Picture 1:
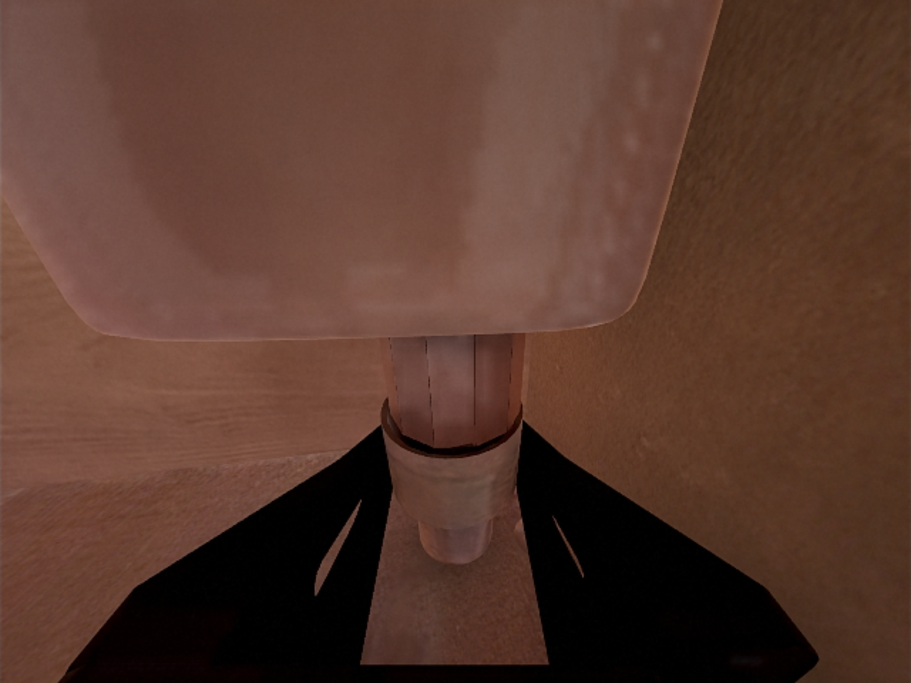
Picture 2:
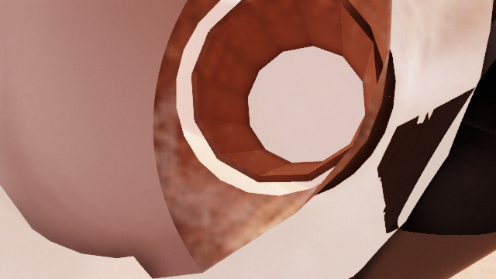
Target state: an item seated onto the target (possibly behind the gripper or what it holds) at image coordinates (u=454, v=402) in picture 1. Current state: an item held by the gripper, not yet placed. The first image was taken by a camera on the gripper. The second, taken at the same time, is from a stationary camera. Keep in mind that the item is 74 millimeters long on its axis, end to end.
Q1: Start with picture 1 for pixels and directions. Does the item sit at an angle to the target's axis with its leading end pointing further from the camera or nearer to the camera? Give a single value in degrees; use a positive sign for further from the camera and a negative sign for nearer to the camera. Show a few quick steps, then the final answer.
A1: Leading end at (451, 403)
50 mm back along its center line: (454, 501)
If it were straight, that would be at (456, 506)
The difference has a component of 4.8 px further from the camera
At about 2.33 px/mm, that's 4.8 / 2.33 = 2.1 mm
Its back end leans asin(2.1 / 50) = 2° that way, so its leading end points nearer to the camera
=> -2
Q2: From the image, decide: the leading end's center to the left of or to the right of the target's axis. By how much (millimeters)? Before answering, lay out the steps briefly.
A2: Leading end at (451, 403), target at (454, 402)
Gap along the axis ≈ 2.0 mm
Pushed straight on, it lands at (451, 398)
Its miss has a component of 3.1 px to the left
Scale that way ≈ 3.15 px/mm
Offset = 3.1 / 3.15 = 1.0 mm
=> Left, 1.0 mm
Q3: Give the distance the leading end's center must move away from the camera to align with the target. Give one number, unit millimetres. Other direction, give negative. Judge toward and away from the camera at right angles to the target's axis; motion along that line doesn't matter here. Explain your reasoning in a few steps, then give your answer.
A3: Picture 1: leading end at (451, 403), target at (454, 402)
Picture 2: leading end at (264, 88), target at (275, 84)
Let g be the gap along the axis, d the offset away from picture 1's camera, and s the offset to the right in picture 1
s ≈ -1.0 mm
In picture 1 it looks 0.5 mm out along the axis: 0.8 g - 0.6 d = 0.5
In picture 2 it looks 2.0 mm across the axis (down is positive): 0.98 d - 0.19 s = 2.0
Solving: g = 2.0 mm, d = 1.8 mm
=> -1.8
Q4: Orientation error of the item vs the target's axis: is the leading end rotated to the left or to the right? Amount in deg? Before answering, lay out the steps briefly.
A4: Leading end at (451, 403)
50 mm back along its center line: (454, 501)
If it were straight, that would be at (456, 506)
The difference has a component of 1.5 px to the left
At about 2.51 px/mm, that's 1.5 / 2.51 = 0.6 mm
Its back end leans asin(0.6 / 50) = 1° that way, so its leading end points to the right
=> Right, 1 degree
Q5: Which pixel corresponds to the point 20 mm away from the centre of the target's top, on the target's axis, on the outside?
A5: (456, 449)
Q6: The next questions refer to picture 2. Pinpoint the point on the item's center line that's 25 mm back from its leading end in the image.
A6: (188, 55)
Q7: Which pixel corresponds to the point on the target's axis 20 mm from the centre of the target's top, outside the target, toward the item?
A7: (235, 54)
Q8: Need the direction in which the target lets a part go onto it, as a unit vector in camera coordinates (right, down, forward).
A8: [0.35, 0.00, 0.94]
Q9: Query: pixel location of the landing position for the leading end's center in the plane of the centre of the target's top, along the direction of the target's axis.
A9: (267, 90)
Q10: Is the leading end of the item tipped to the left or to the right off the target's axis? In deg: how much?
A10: Right, 2 degrees
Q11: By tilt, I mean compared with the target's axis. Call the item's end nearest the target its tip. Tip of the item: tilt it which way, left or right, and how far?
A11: 2° to the left
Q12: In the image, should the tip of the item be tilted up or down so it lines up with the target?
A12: down
